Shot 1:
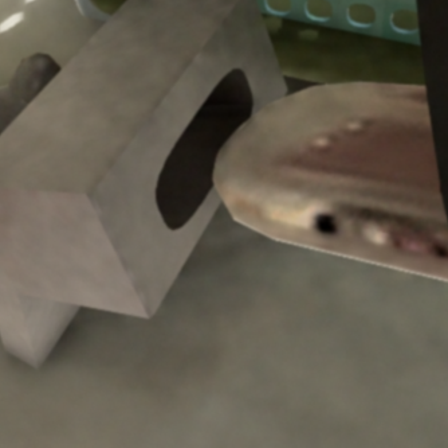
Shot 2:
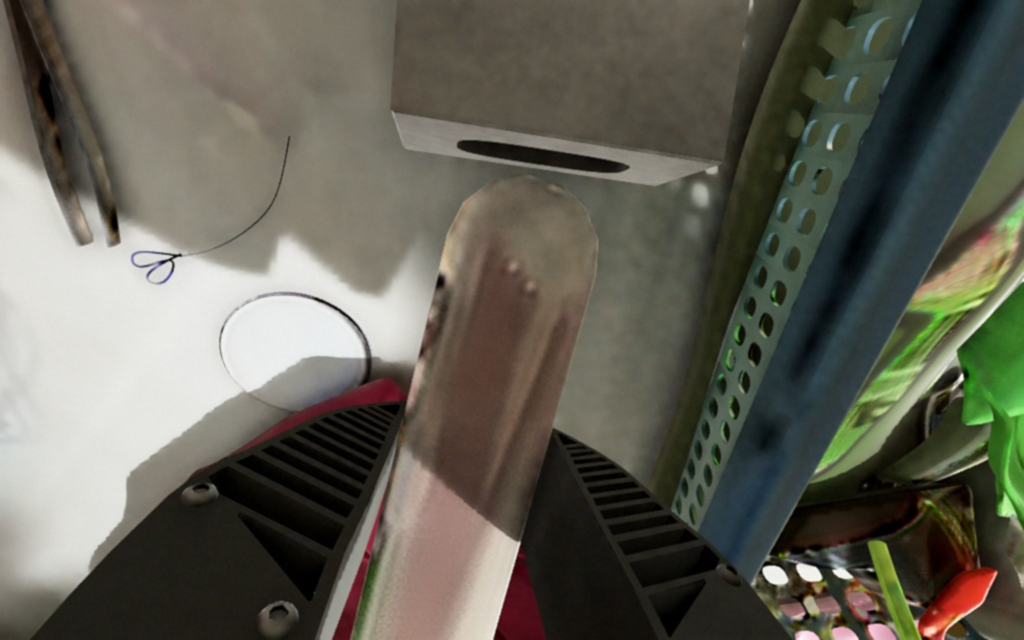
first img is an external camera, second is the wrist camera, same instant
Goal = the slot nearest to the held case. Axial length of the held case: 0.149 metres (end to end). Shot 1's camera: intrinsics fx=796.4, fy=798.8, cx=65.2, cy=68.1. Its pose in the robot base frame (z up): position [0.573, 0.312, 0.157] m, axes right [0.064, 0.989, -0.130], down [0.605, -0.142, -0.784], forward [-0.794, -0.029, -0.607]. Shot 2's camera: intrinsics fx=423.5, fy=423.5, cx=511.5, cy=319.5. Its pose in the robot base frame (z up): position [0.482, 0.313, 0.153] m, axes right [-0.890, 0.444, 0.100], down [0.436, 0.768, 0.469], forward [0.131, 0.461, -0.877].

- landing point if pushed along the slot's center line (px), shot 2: [545, 158]
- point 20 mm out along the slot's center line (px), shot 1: [319, 145]
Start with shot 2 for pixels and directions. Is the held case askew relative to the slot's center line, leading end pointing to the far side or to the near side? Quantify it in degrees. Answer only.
1° to the far side
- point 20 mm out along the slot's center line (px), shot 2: [534, 252]
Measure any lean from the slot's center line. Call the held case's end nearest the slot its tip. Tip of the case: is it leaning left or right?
Right.
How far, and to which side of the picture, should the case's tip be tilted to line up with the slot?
9° to the left
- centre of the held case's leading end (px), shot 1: [233, 143]
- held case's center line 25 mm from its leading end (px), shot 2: [513, 293]
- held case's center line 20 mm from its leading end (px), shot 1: [341, 159]
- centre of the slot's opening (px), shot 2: [544, 157]
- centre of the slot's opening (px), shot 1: [208, 143]
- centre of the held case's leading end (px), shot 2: [542, 180]
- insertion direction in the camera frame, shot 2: [0.10, -0.99, -0.13]
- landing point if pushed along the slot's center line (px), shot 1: [209, 143]
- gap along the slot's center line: 0.0047 m
